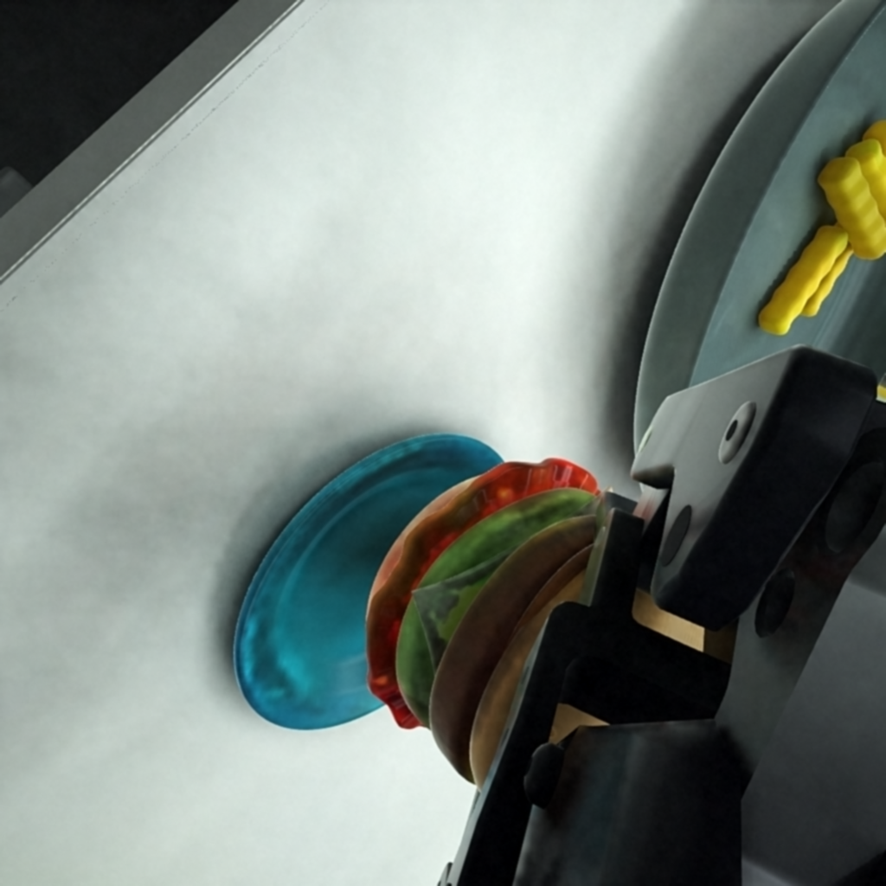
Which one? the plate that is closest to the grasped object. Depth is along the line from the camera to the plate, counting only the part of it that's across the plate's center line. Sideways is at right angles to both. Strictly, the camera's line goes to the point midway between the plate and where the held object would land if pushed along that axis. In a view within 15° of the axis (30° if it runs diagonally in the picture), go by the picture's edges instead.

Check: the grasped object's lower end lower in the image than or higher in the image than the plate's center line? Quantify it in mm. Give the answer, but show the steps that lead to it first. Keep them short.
Leading end at (464, 574), plate at (399, 590)
Gap along the axis ≈ 16.5 mm
Pushed straight in, it lands at (426, 542)
Its miss has a component of 53.5 px up in the image
Scale that way ≈ 3.47 px/mm
Offset = 53.5 / 3.47 = 15.4 mm
Answer: Higher, 15.4 mm
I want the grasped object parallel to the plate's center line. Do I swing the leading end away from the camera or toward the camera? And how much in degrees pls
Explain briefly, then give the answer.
If it were straight, the grasped object would be seen about 59° from end-on
It's seen about 52° from end-on
Its tail end leans 59 - 52 = 7° toward the camera, so its leading end points away from the camera
Answer: Toward, 7 degrees
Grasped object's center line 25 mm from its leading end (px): (525, 628)
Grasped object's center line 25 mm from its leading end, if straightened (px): (531, 630)
